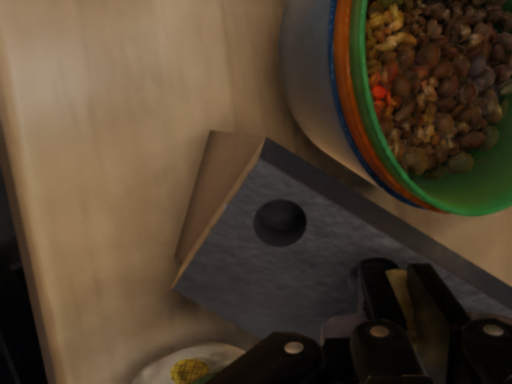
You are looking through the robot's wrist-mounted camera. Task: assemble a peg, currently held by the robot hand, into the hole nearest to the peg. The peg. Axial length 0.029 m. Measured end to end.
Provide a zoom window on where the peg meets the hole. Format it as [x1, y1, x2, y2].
[300, 170, 480, 350]
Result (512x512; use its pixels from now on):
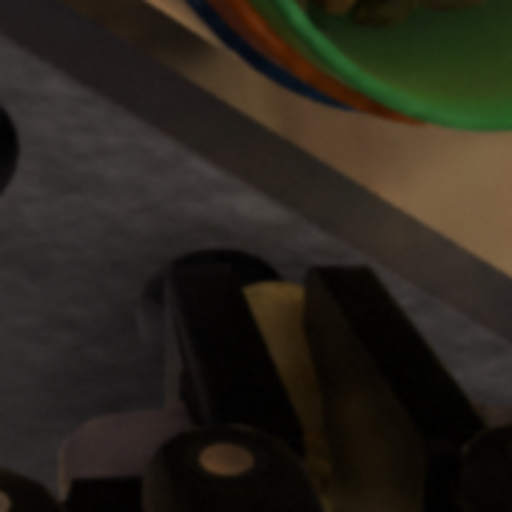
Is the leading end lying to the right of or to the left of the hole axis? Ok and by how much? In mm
Right, 5.5 mm
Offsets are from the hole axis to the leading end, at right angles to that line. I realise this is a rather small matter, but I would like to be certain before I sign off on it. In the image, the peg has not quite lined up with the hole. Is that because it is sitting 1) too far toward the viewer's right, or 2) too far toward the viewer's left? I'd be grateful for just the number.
1
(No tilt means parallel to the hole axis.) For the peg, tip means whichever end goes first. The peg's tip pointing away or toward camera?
toward
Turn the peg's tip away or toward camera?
away
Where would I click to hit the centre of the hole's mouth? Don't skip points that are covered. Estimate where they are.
x=213, y=313
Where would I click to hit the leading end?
x=265, y=320
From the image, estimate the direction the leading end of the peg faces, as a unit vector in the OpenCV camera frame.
[0.13, -0.58, 0.80]
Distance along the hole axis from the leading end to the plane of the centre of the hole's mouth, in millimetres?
2.5 mm
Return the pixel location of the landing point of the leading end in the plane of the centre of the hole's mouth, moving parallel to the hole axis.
x=263, y=307
